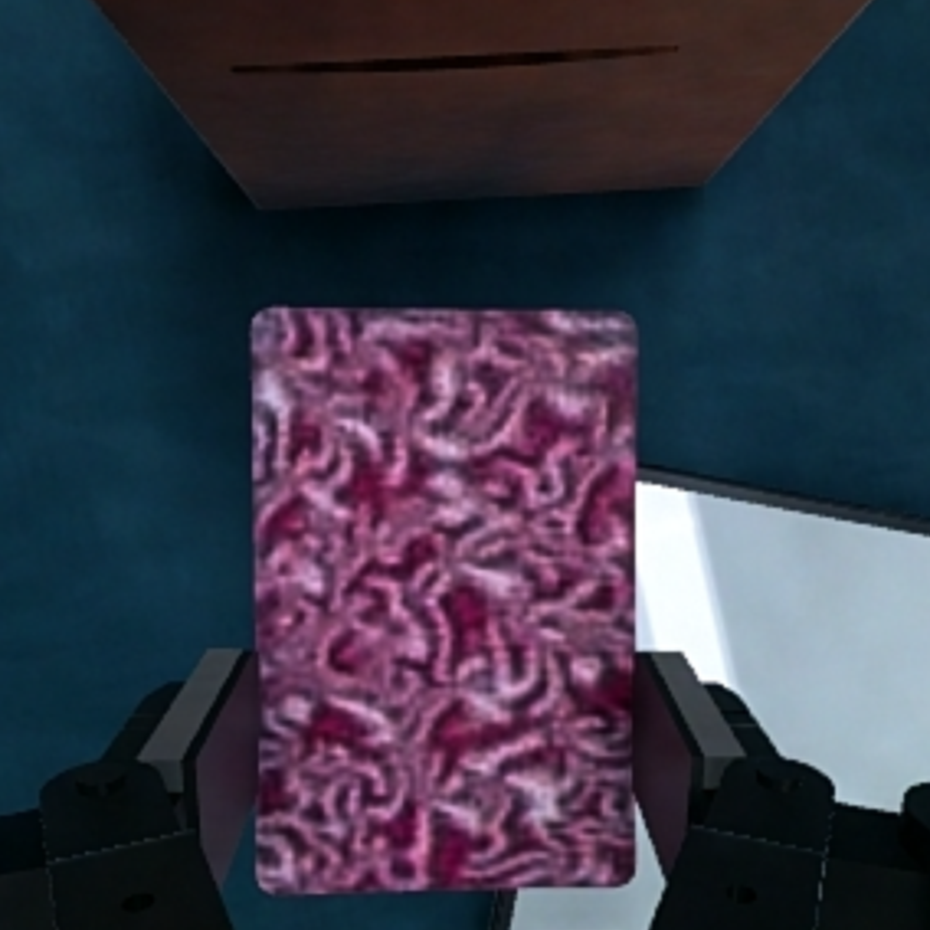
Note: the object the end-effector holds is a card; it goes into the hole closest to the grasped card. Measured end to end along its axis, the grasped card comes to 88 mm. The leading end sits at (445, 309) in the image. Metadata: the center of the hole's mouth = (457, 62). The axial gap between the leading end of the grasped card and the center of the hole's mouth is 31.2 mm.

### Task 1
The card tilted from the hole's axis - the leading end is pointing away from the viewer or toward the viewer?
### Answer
Away

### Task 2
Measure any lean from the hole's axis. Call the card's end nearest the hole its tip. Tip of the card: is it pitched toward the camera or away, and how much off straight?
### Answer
Away, 4°

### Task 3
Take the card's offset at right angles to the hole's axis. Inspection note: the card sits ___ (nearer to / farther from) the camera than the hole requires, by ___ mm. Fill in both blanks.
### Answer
Farther from, 10 mm

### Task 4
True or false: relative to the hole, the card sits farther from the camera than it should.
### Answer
True

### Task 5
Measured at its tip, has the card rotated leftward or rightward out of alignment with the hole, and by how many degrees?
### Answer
Rightward, 4°

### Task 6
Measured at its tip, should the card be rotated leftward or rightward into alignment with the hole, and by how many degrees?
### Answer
Leftward, 4°
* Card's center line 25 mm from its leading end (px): (446, 477)
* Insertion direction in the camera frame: [-0.07, -0.99, -0.10]
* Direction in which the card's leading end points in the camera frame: [0.00, -1.00, -0.03]
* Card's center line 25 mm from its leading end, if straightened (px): (458, 477)
